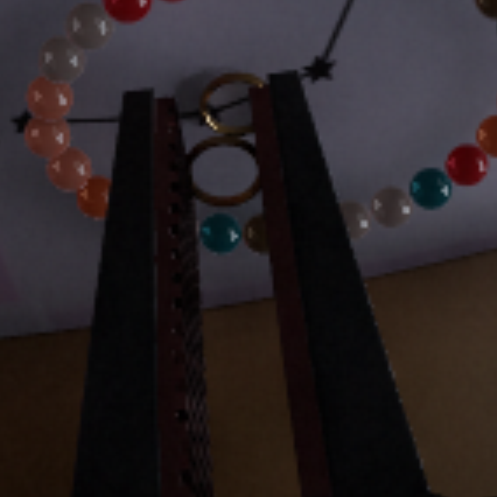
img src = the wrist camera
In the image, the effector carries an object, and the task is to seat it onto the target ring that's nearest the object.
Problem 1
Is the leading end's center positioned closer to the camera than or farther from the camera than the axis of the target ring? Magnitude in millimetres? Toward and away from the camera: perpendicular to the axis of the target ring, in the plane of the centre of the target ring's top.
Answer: 0.8 mm closer

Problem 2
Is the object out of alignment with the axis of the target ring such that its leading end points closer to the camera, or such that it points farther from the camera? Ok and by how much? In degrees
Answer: 7° farther

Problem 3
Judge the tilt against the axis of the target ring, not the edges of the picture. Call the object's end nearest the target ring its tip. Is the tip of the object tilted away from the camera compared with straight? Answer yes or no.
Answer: yes

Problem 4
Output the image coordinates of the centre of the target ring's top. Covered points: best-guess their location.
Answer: (239, 110)

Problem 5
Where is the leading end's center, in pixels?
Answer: (222, 168)

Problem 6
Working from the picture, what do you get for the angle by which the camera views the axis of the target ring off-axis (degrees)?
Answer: 36

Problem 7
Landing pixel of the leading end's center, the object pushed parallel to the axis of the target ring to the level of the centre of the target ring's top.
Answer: (216, 108)
